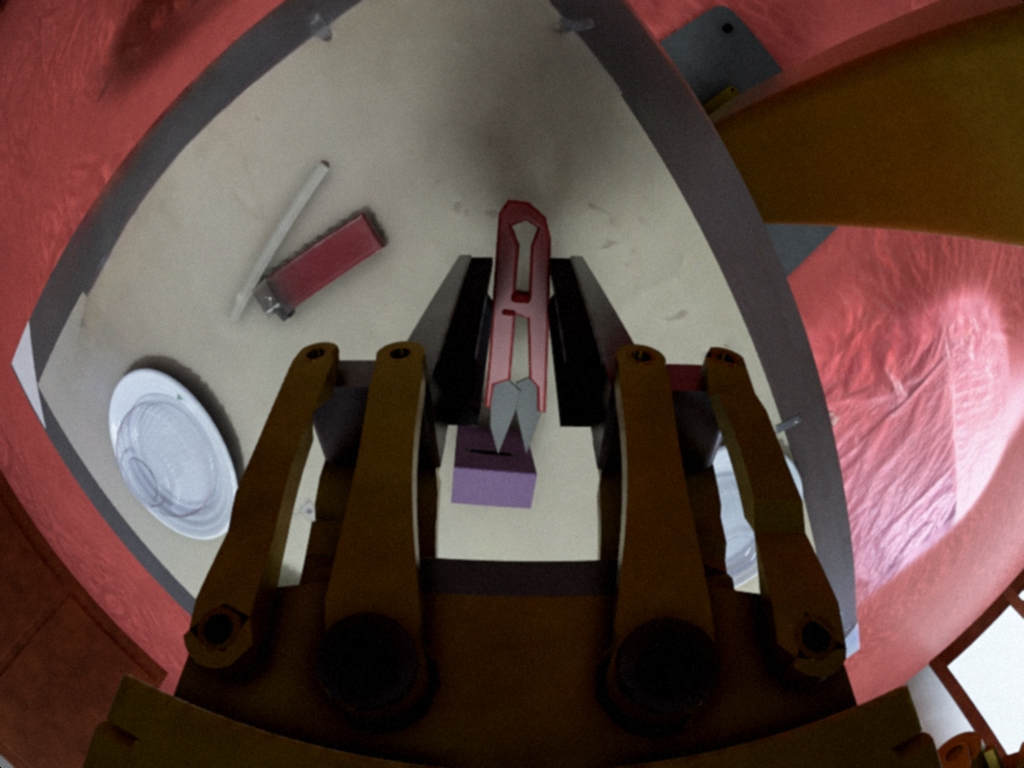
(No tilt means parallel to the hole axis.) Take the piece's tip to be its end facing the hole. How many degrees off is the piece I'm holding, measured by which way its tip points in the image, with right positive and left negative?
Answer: 4°
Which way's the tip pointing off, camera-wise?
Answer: Away from the camera.
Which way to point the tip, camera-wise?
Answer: Toward the camera.
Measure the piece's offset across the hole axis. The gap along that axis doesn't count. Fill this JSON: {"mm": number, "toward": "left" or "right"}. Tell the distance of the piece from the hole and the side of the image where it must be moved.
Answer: {"mm": 9, "toward": "left"}
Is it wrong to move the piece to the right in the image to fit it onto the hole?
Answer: Yes
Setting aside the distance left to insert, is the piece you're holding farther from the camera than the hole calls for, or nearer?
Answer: Nearer
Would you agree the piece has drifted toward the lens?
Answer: Yes
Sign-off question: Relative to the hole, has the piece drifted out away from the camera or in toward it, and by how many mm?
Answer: In toward the camera, 22 mm
